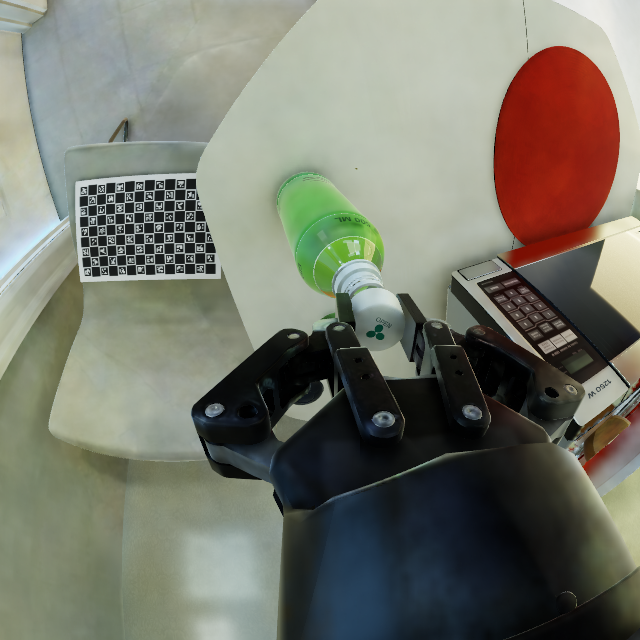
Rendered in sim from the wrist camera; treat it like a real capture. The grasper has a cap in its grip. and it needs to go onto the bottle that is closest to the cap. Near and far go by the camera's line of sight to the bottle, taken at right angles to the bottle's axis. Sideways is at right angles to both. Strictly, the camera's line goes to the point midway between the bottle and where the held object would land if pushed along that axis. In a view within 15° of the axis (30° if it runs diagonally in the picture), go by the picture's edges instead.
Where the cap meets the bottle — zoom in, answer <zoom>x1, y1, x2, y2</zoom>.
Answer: <zoom>320, 250, 420, 350</zoom>
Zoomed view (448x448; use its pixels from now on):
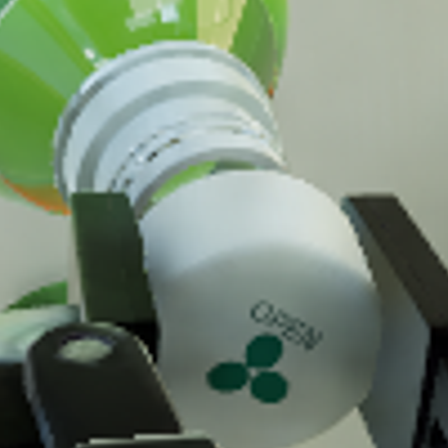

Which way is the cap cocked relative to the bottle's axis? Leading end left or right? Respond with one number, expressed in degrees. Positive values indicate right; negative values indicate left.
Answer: 8

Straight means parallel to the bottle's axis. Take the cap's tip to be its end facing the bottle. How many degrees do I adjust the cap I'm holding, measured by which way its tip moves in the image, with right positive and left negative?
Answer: -8°

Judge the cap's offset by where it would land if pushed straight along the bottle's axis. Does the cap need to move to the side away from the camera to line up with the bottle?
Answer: Yes

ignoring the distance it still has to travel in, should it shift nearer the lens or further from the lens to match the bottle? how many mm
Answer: further from the lens, 3.5 mm

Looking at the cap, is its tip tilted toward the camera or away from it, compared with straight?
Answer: away

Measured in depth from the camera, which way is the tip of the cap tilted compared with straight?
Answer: Away from the camera

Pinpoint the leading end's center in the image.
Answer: (238, 274)

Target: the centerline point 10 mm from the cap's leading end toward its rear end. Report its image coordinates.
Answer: (250, 320)

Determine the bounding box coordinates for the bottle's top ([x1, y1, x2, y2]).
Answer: [122, 147, 299, 302]

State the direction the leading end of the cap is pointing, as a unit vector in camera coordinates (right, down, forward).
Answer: [0.00, -0.55, 0.83]

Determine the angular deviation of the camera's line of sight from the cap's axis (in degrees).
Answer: 33

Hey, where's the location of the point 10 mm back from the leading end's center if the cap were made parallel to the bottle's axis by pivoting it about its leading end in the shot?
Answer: (267, 325)

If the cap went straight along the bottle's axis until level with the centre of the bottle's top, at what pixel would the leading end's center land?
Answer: (201, 209)
